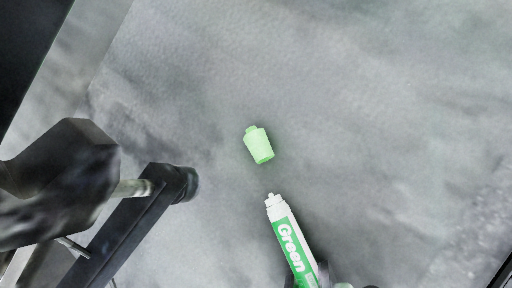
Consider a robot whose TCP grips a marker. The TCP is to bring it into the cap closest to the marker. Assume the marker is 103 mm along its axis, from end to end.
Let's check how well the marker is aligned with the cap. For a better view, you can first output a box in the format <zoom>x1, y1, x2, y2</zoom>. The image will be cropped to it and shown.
<zoom>200, 120, 340, 260</zoom>
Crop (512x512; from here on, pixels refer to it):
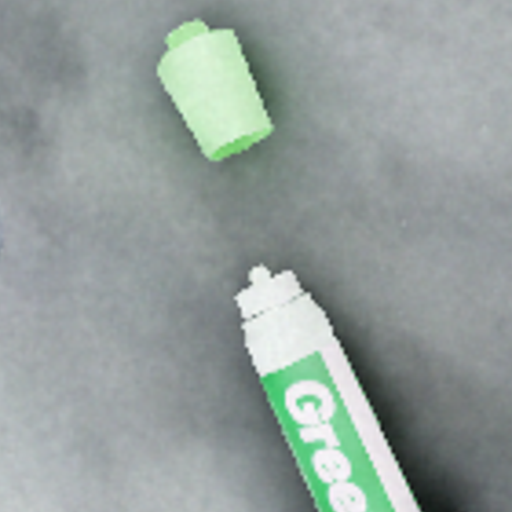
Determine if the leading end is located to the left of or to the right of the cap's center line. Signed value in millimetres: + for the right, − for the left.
-8.5
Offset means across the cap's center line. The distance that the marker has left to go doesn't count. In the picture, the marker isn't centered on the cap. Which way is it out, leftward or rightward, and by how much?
Leftward, 8.5 mm
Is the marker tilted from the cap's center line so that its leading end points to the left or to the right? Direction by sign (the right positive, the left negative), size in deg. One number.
1
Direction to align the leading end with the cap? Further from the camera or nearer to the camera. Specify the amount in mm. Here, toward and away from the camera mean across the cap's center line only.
Can't tell exactly from this view: probably between 16.0 mm nearer and 2.0 mm further. A closer look or another angle would help.
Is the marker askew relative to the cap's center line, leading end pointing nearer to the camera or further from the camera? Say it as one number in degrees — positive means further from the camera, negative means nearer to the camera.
1
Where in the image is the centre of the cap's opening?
(240, 143)
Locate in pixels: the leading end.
(255, 267)
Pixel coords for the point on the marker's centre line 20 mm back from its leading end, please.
(297, 358)
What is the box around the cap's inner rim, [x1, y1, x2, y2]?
[211, 128, 269, 158]
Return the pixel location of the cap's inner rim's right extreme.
(269, 129)
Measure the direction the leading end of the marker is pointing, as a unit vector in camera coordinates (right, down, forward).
[-0.41, -0.87, 0.28]
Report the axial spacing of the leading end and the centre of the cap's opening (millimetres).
24.4
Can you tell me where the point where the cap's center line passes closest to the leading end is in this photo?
(291, 248)
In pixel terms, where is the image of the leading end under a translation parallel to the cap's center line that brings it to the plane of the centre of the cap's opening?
(206, 163)
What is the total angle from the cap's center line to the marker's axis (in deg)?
2
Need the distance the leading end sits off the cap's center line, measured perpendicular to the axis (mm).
9.2
